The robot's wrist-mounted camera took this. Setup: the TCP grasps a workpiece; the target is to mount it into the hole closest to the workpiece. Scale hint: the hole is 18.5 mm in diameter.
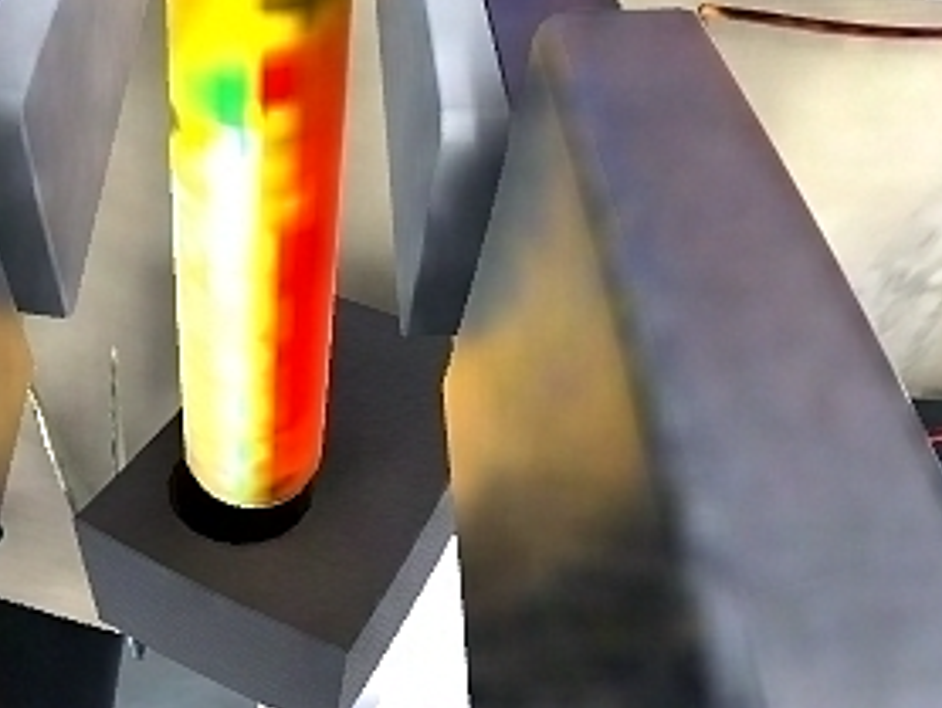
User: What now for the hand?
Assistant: Shift the workpiece 0.2 cm to the left and 0.2 cm toward the viewer. Then slide it straight in.
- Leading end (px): x=252, y=463
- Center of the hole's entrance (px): x=240, y=487
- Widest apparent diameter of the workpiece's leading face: 127 px
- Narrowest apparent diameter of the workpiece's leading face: 91 px
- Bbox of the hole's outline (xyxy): [167, 436, 312, 543]
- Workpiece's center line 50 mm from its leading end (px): x=256, y=160
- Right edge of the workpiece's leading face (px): x=316, y=462
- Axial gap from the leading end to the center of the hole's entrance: 0.3 cm
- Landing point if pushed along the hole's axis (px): x=253, y=475
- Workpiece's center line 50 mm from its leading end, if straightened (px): x=251, y=166
